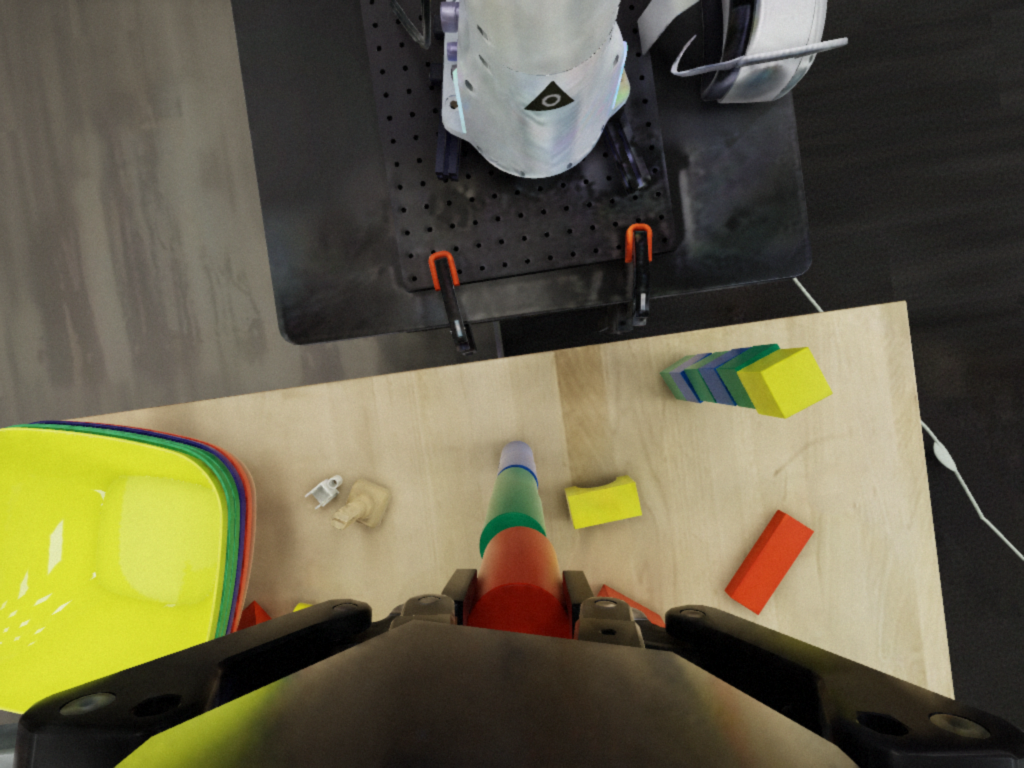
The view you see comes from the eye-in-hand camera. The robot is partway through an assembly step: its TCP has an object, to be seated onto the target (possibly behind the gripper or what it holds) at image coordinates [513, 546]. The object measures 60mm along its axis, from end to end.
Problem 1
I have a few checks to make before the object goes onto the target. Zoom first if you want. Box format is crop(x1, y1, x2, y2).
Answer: crop(400, 470, 650, 720)
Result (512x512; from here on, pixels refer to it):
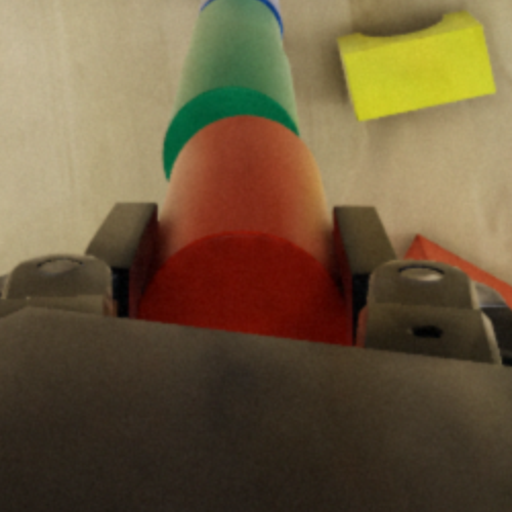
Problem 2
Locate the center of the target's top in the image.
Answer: (232, 157)
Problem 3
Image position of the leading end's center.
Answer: (245, 191)
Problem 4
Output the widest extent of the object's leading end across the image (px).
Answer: 156 px
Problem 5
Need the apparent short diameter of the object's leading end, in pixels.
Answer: 152 px
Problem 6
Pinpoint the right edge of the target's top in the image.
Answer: (303, 159)
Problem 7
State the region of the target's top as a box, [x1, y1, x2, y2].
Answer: [163, 88, 302, 226]
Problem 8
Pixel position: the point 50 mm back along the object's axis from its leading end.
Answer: (243, 312)
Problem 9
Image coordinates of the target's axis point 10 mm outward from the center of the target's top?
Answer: (231, 175)
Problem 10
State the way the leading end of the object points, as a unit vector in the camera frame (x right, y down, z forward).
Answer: [0.02, 0.04, 1.00]
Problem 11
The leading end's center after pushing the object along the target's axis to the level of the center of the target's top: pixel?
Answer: (245, 160)
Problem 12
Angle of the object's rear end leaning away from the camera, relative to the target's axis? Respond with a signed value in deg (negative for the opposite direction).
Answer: -4
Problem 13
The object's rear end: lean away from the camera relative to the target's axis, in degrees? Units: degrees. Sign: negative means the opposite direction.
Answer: -4
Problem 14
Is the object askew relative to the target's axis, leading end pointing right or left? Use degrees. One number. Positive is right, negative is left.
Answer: 0
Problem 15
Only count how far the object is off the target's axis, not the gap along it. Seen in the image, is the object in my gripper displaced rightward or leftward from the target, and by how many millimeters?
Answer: Rightward, 2.8 mm
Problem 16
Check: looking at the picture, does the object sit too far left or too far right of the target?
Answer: Too far right
